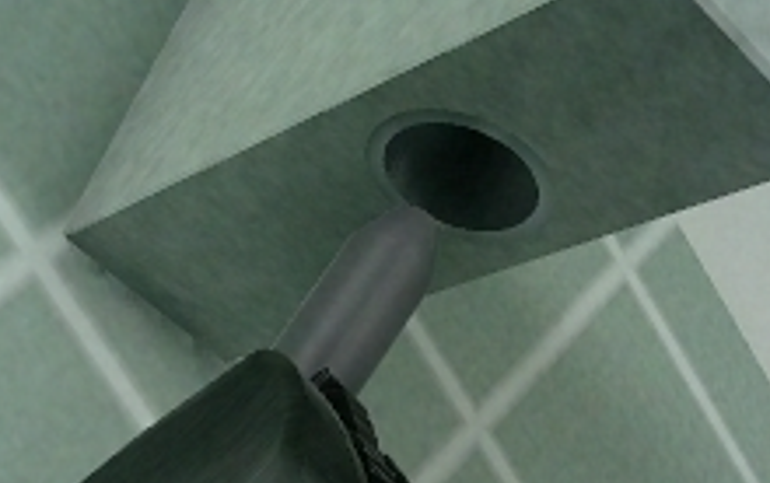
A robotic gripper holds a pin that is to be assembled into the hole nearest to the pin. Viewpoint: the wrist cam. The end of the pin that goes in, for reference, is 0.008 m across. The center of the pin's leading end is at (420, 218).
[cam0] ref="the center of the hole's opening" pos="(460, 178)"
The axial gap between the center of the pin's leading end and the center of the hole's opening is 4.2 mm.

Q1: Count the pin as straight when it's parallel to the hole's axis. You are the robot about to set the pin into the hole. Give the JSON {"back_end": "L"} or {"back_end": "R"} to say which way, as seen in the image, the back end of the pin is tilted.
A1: {"back_end": "L"}

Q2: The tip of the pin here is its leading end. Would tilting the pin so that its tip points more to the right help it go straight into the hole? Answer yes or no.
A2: no

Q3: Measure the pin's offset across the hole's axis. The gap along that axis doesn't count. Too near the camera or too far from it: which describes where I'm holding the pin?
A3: Too far from it.

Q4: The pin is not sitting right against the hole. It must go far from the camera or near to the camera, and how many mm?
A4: Near to the camera, by 2 mm.

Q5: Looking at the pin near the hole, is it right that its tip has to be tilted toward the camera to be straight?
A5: No

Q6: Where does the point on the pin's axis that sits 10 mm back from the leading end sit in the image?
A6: (358, 308)

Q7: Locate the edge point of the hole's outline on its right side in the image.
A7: (535, 208)

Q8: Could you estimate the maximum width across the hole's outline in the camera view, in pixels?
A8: 163

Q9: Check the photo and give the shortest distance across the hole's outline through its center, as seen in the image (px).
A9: 98

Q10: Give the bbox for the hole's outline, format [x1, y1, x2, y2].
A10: [383, 122, 539, 231]

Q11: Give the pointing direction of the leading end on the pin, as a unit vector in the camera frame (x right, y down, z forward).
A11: [0.53, -0.76, 0.38]

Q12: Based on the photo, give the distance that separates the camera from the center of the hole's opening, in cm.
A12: 14.3 cm

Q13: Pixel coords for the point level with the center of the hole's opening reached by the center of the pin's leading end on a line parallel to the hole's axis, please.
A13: (435, 181)
